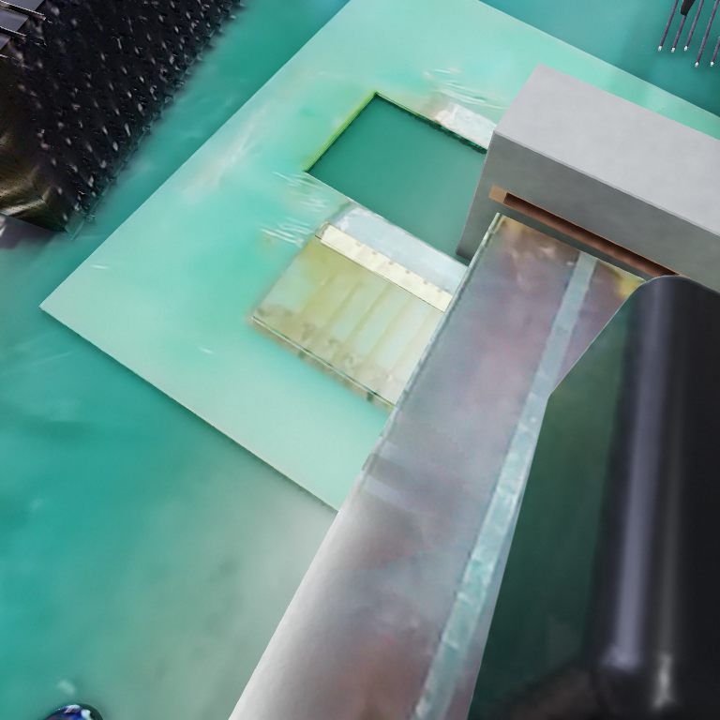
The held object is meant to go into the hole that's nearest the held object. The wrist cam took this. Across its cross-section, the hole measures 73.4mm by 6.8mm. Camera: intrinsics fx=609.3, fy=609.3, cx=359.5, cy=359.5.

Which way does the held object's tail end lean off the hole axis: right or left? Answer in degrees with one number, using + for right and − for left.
5
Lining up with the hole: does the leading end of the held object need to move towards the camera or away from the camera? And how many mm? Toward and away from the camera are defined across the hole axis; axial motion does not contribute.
6 mm towards
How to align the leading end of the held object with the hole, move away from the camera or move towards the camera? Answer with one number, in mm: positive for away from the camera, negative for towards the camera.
-6
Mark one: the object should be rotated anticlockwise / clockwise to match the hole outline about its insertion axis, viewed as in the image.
anticlockwise
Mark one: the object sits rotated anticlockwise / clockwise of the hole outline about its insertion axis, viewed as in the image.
clockwise
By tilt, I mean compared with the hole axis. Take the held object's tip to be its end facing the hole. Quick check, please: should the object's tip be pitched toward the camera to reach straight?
Yes
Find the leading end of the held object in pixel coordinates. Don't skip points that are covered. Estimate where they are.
(574, 249)
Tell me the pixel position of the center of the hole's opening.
(587, 237)
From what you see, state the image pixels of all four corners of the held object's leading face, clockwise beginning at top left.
(498, 210), (655, 284), (651, 289), (495, 215)
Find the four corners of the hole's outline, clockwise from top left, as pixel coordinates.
(507, 192), (679, 274), (670, 283), (502, 203)
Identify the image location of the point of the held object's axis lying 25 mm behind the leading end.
(558, 289)
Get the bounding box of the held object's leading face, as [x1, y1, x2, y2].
[495, 210, 655, 289]
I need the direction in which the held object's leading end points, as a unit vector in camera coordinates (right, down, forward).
[0.43, -0.71, 0.55]
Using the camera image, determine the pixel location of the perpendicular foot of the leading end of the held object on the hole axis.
(584, 242)
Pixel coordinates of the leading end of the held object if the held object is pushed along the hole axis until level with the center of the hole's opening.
(576, 244)
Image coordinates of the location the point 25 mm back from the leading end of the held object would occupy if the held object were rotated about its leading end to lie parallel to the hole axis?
(549, 294)
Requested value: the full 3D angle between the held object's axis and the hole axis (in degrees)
12
